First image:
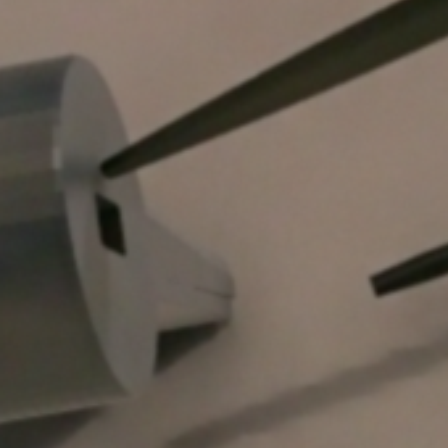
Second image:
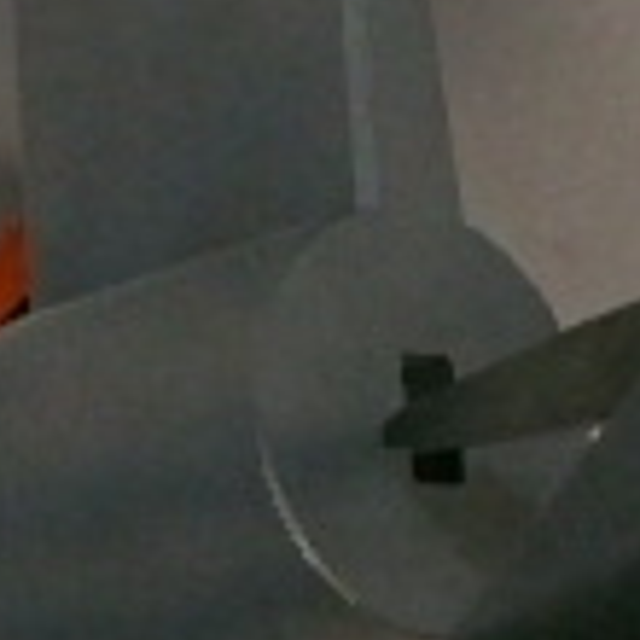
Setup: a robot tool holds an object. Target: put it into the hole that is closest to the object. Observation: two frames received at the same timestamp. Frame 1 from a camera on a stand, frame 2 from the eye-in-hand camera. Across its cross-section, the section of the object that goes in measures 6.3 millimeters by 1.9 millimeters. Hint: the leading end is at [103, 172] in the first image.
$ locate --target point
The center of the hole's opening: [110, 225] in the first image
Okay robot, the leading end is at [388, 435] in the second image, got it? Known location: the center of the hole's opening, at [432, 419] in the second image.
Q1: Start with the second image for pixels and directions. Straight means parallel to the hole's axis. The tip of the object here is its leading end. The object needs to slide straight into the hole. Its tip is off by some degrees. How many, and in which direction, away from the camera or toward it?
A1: 15 degrees, away from the camera.

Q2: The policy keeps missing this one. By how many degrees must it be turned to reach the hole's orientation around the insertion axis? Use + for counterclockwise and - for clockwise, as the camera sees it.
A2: 13°

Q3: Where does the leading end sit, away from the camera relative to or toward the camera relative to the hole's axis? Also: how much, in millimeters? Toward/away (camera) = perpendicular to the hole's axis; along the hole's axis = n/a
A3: 5 mm toward
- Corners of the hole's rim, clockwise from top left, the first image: [93, 190], [119, 204], [127, 258], [100, 246]
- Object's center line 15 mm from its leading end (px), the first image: [256, 99]
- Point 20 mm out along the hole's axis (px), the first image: [333, 185]
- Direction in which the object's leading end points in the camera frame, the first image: [-0.90, 0.43, 0.11]
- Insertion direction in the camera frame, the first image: [-0.98, 0.18, 0.10]
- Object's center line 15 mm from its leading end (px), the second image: [498, 402]
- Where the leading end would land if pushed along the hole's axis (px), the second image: [385, 436]
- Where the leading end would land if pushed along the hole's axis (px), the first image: [99, 173]

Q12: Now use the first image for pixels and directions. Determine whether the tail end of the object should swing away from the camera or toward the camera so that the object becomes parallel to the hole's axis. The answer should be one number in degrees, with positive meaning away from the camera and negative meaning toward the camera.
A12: 1
